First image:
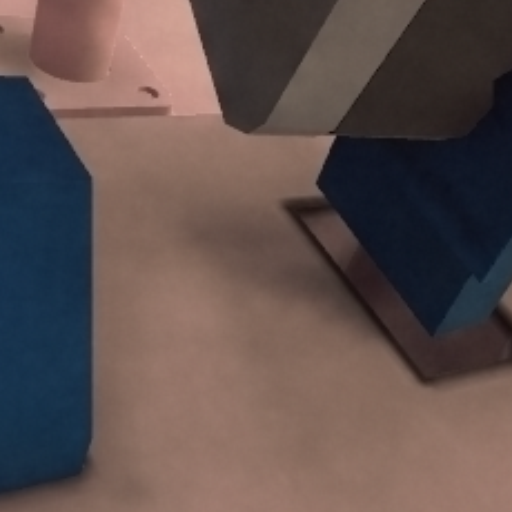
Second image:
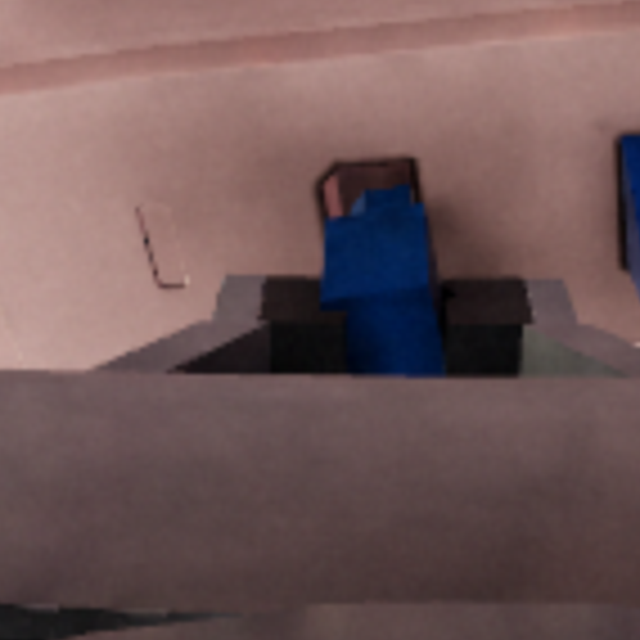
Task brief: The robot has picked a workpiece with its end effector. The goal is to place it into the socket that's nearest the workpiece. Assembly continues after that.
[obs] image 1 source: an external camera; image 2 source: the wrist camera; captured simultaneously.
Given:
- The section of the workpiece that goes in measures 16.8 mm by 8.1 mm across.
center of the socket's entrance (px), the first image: (411, 277)
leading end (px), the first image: (407, 248)
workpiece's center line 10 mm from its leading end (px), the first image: (462, 152)
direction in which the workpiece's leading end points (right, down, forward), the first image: [-0.35, 0.67, 0.66]
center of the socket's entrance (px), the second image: (374, 229)
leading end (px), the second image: (390, 244)
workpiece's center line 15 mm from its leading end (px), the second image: (392, 310)
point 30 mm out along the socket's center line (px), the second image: (371, 388)
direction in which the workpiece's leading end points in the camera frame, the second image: [-0.05, -0.50, 0.86]
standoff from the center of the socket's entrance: 3.6 mm
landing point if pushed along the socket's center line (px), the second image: (391, 226)
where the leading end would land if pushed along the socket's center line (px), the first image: (391, 282)
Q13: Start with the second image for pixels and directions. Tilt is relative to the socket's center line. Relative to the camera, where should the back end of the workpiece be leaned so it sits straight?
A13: Away from the camera
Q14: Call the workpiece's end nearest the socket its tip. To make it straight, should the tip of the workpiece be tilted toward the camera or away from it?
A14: The tip should be tilted 6° toward the camera.
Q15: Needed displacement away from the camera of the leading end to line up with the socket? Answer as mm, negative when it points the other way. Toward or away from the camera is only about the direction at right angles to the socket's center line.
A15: 0.5
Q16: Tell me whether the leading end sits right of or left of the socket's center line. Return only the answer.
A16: right
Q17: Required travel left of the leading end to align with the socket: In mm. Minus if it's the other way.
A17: 2.2
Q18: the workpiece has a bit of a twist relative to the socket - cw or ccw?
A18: ccw
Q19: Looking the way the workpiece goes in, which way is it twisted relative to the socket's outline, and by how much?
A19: Counterclockwise, 3°
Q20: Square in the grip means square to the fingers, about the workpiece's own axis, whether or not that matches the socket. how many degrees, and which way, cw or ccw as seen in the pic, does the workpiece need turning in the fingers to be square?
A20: 11° cw
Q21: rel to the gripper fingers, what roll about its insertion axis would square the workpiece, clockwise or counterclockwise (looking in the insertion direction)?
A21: clockwise
